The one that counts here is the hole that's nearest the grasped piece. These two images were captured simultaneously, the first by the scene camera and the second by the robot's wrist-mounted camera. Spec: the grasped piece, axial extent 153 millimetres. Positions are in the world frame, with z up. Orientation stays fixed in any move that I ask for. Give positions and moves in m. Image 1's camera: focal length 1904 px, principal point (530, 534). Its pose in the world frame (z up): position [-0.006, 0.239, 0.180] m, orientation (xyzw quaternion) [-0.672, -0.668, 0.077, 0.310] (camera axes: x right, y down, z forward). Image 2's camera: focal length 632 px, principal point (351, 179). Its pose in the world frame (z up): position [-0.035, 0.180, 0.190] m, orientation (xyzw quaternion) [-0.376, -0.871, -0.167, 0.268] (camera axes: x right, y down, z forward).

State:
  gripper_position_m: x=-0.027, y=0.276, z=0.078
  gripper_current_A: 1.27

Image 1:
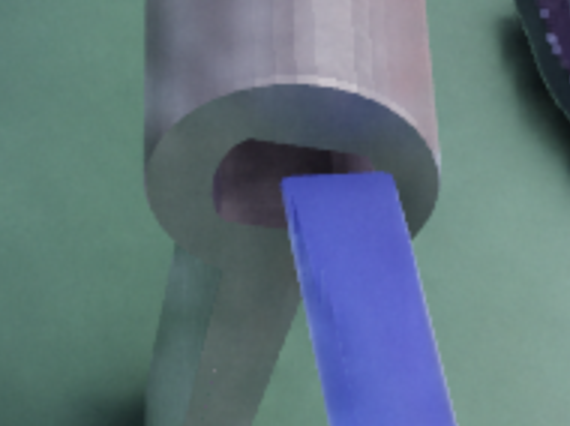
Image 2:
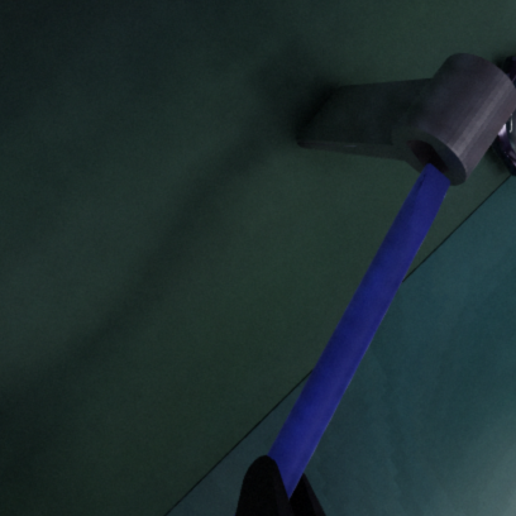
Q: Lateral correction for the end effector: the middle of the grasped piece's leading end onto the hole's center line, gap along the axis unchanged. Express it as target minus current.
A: x=0.000, y=-0.002, z=-0.005

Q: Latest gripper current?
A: 1.27 A
